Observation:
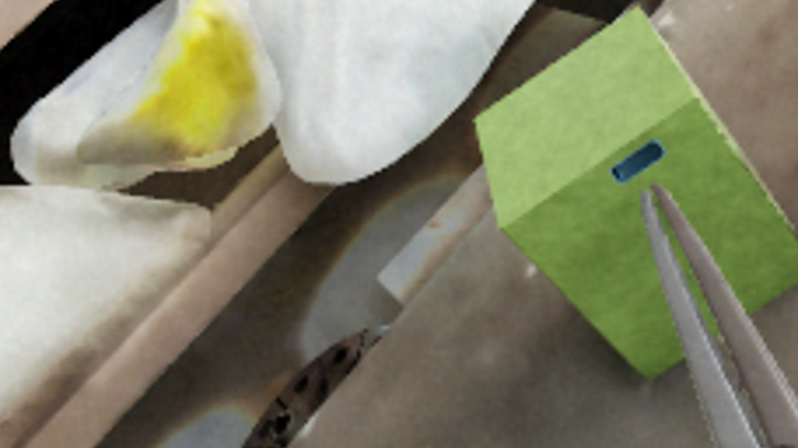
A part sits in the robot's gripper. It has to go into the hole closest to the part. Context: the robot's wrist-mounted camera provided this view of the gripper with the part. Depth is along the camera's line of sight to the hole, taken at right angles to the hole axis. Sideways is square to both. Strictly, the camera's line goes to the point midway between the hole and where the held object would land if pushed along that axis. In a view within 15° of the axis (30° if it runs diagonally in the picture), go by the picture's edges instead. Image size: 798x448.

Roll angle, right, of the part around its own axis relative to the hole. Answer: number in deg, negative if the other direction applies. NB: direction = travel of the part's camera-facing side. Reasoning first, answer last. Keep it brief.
Across its leading end, its midline runs from (639, 196) to (659, 182)
Matched to the hole, that would run from (639, 196) to (659, 183)
So it's rolled about 2° left
Answer: -2
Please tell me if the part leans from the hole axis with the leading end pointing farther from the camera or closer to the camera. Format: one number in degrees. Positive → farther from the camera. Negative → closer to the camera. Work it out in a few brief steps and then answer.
Leading end at (649, 189)
50 mm back along its center line: (725, 351)
If it were straight, that would be at (720, 340)
The difference has a component of 13.0 px farther from the camera
At about 3.34 px/mm, that's 13.0 / 3.34 = 3.9 mm
Its rear end leans asin(3.9 / 50) = 4° that way, so its leading end points closer to the camera
Answer: -4
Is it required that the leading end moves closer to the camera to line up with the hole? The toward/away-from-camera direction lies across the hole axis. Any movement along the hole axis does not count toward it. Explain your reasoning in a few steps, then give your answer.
Leading end at (649, 189), hole at (637, 162)
Gap along the axis ≈ 9.2 mm
Pushed straight in, it lands at (639, 168)
Its miss has a component of 6.3 px farther from the camera
Scale that way ≈ 3.02 px/mm
Offset = 6.3 / 3.02 = 2.1 mm
Answer: yes
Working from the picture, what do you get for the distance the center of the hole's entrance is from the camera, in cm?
25.0 cm
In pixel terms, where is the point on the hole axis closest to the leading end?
(648, 183)
